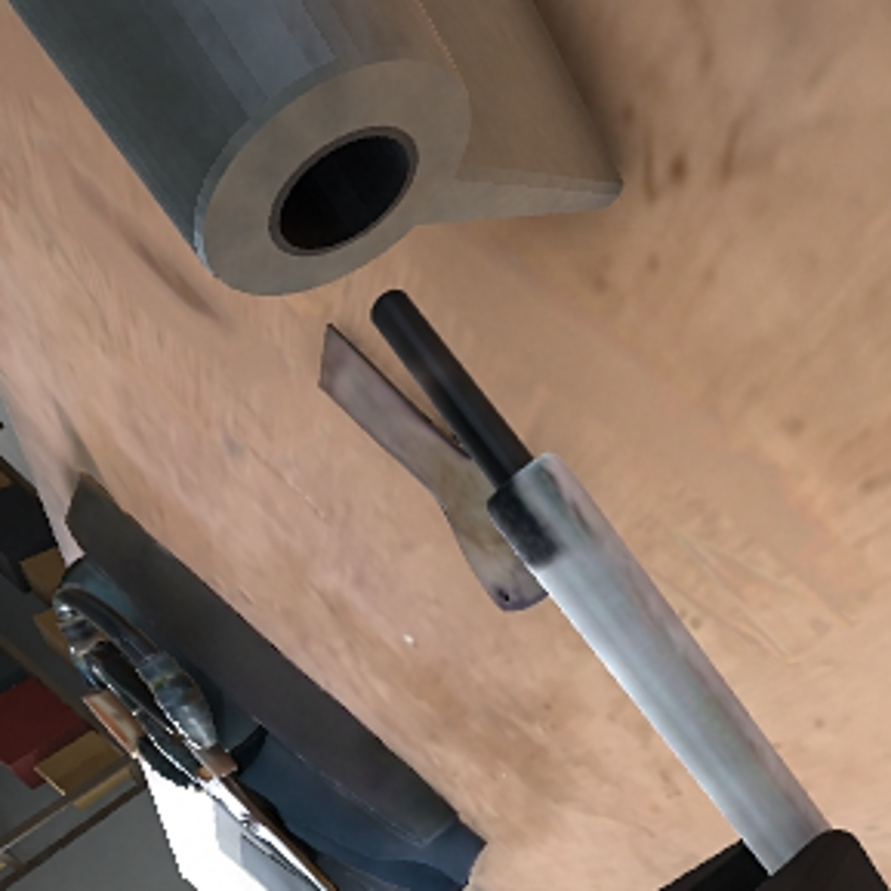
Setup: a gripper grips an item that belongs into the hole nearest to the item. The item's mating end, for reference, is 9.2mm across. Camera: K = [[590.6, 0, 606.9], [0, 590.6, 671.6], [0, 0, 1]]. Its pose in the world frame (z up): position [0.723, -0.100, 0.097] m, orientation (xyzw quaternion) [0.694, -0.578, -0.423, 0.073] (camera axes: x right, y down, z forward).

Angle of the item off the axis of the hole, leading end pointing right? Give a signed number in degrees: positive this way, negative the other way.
-4
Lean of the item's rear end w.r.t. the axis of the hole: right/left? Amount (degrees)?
right, 4 degrees
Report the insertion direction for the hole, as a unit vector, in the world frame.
[0.81, 0.59, 0.00]
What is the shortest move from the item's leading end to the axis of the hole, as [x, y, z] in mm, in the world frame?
[1.7, -2.3, -0.2]
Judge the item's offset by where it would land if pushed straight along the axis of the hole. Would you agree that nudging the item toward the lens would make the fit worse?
No
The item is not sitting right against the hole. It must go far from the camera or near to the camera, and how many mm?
Near to the camera, by 1.9 mm.
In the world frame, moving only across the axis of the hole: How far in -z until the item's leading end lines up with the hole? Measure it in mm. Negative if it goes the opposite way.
0.2
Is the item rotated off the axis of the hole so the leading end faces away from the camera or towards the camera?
away
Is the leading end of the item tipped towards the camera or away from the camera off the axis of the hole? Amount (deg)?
away, 3 degrees
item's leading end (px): (384, 301)
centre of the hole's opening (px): (346, 197)
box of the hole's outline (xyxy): [279, 136, 409, 249]
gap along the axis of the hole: 6.8 mm
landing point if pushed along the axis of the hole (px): (332, 222)
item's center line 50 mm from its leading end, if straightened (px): (666, 728)
